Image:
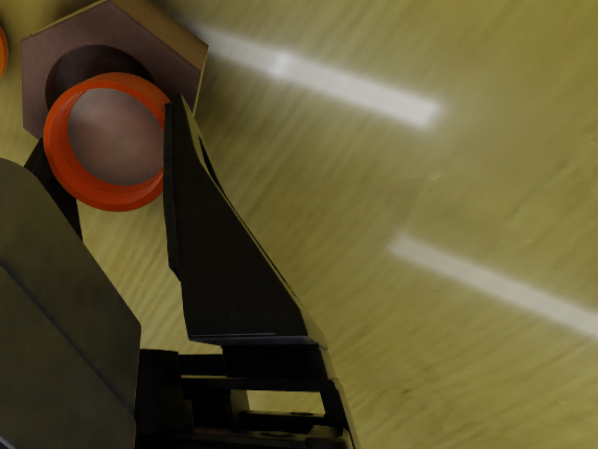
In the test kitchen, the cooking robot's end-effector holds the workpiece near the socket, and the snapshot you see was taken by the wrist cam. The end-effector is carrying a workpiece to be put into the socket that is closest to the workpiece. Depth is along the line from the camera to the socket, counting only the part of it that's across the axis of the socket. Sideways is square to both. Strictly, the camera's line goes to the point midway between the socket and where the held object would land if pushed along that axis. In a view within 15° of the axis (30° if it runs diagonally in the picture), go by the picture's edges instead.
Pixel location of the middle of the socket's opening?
(100, 103)
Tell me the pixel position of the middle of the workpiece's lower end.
(119, 133)
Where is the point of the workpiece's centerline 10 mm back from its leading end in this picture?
(112, 140)
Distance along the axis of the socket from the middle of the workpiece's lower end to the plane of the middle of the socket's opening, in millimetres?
6.8 mm
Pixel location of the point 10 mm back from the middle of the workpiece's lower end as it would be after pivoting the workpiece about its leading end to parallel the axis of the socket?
(112, 145)
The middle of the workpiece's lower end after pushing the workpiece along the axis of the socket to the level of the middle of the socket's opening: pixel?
(123, 125)
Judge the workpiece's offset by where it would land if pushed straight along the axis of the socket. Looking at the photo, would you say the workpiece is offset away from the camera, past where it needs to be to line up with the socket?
Yes
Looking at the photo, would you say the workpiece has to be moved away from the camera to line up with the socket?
No
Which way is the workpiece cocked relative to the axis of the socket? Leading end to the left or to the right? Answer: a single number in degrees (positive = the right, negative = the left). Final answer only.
6
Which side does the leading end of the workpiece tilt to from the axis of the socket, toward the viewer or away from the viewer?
Away
